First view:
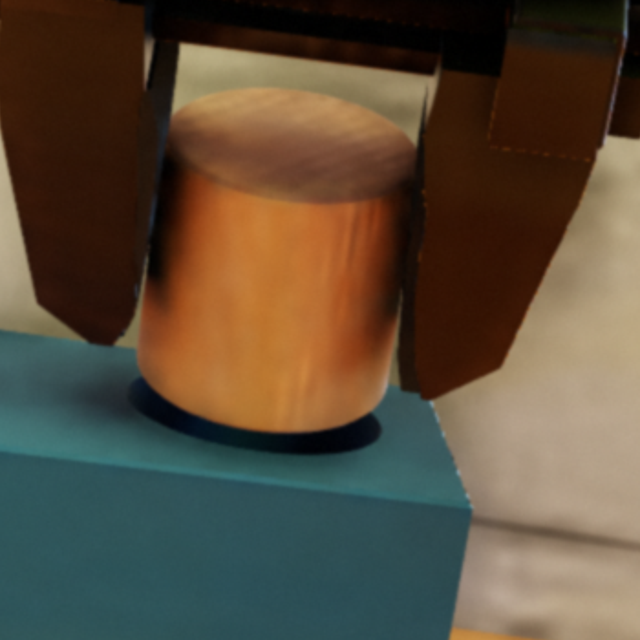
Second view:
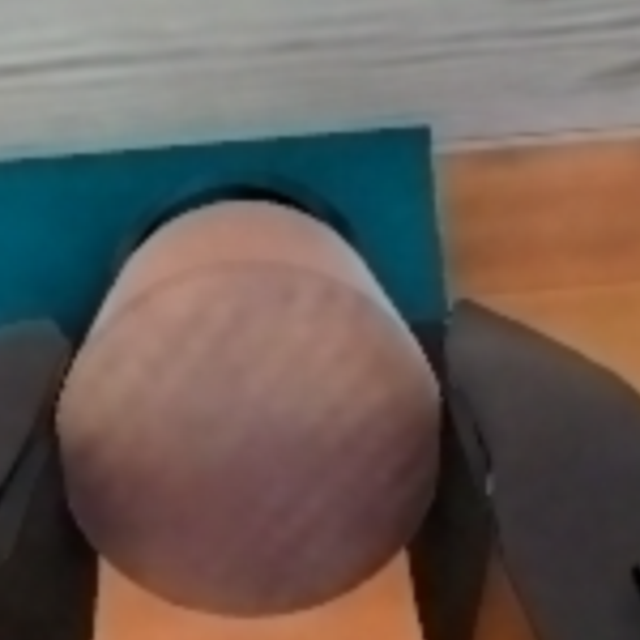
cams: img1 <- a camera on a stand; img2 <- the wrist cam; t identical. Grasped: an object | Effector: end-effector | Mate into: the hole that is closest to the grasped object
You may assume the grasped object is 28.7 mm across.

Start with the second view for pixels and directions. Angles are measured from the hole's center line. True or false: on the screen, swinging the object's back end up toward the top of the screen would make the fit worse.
False
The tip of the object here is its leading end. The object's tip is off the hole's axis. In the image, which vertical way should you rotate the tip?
Down
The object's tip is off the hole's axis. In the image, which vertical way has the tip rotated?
Up
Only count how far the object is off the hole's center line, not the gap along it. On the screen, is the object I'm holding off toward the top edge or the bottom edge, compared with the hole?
bottom
